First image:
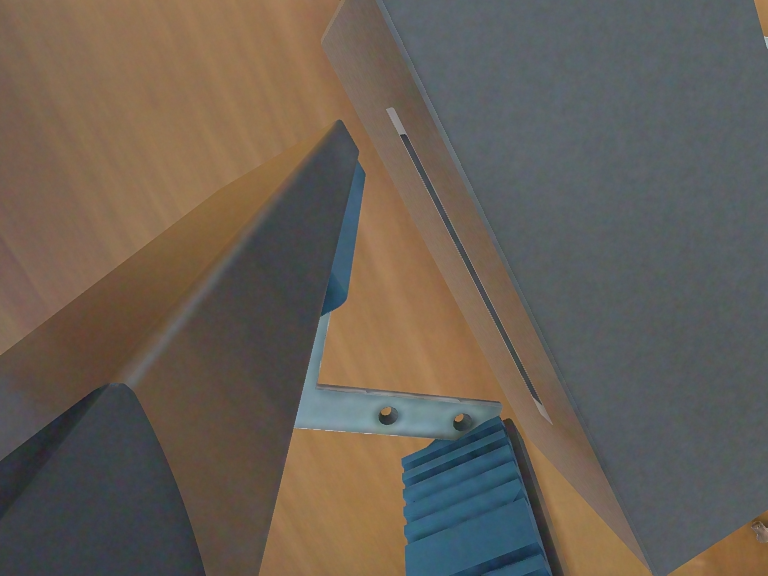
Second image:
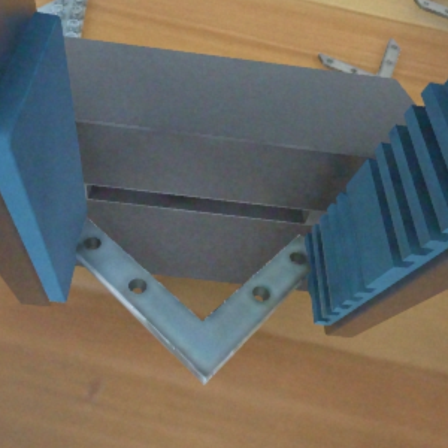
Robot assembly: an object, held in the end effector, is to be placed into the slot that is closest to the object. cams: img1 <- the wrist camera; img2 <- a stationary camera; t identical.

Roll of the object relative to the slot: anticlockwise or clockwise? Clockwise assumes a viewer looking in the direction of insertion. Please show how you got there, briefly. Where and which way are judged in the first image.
Across its leading end, its midline runs from (351, 174) to (504, 408)
Matched to the slot, that would run from (350, 174) to (506, 410)
So it's rolled about 2° clockwise
So: clockwise
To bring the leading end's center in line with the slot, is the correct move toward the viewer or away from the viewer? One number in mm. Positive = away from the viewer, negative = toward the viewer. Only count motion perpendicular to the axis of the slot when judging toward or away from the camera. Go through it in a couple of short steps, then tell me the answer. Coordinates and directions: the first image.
The first image: leading end at (434, 302), slot at (476, 279)
The second image: leading end at (195, 228), slot at (198, 204)
Let g be the gap along the axis, d the offset away from the first image's camera, and s the offset downward in the first image
s ≈ -0.3 mm
In the first image it looks 7.8 mm out along the axis: 0.98 g + 0.2 d = 7.8
In the second image it looks 5.4 mm out along the axis: 0.66 g + 0.72 d - 0.22 s = 5.4
Solving: g = 7.9 mm, d = 0.1 mm
So: -0.1
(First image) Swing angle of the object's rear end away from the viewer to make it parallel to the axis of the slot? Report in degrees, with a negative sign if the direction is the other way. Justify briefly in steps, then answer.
If it were straight, the object would be seen about 83° from end-on
It's seen about 85° from end-on
Its rear end leans 85 - 83 = 2° away from the viewer, so its leading end points toward the viewer
So: -2
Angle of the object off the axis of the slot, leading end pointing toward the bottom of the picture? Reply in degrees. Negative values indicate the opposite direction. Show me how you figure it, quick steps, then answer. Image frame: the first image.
Leading end at (434, 302)
20 mm back along its center line: (337, 371)
If it were straight, that would be at (331, 363)
The difference has a component of 9.0 px toward the bottom of the picture
At about 6.03 px/mm, that's 9.0 / 6.03 = 1.5 mm
Its rear end leans asin(1.5 / 20) = 4° that way, so its leading end points toward the top of the picture
So: -4
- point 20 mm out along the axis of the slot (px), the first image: (373, 340)
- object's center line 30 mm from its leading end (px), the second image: (203, 352)
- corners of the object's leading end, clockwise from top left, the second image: (81, 215), (304, 234), (301, 239), (81, 222)
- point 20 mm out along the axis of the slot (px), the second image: (194, 269)
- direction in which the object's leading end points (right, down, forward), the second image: [-0.03, -0.68, 0.73]
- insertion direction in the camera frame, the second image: [0.05, -0.67, 0.74]
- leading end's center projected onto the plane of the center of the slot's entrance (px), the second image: (197, 205)
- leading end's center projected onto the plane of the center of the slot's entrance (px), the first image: (475, 278)
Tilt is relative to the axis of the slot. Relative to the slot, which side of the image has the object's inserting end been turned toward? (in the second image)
Left
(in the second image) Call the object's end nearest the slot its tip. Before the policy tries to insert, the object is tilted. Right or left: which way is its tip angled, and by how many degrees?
Left, 5 degrees
